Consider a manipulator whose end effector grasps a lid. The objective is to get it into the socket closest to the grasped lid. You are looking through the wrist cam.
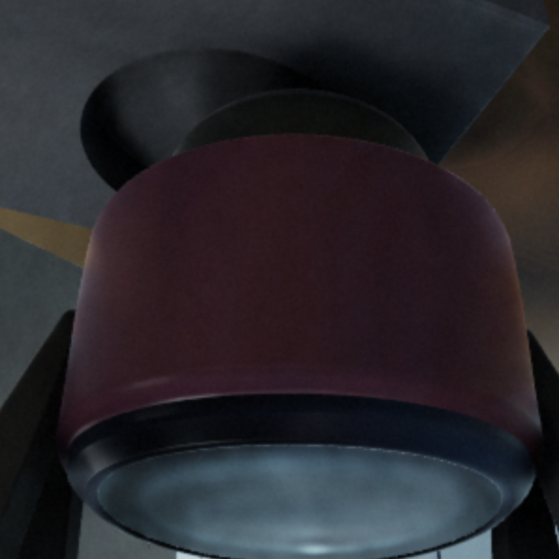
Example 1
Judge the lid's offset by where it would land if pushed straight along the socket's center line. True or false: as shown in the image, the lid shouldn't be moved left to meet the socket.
False
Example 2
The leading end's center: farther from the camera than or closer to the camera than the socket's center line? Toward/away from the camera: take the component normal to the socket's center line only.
farther
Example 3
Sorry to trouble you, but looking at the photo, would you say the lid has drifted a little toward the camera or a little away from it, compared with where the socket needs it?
away
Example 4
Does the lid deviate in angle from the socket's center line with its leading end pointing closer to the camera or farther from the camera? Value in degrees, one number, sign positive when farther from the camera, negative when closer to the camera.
4
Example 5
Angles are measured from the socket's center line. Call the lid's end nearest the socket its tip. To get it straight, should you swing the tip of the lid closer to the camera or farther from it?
closer
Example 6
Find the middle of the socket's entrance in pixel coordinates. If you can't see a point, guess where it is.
[216, 149]
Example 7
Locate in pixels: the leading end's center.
[300, 177]
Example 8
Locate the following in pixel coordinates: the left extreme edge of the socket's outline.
[80, 140]
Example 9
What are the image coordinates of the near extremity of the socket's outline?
[217, 46]
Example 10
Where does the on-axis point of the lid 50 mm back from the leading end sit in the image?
[298, 425]
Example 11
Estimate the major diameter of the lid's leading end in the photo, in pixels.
247 px
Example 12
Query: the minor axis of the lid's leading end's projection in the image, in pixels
166 px
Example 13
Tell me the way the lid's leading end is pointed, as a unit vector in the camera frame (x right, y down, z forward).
[-0.04, -0.75, 0.66]
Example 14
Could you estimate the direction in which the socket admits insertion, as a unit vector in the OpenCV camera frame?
[-0.03, -0.80, 0.60]
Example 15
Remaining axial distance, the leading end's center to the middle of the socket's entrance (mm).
1.8 mm
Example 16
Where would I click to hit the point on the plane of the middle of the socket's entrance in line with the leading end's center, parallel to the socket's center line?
[301, 169]
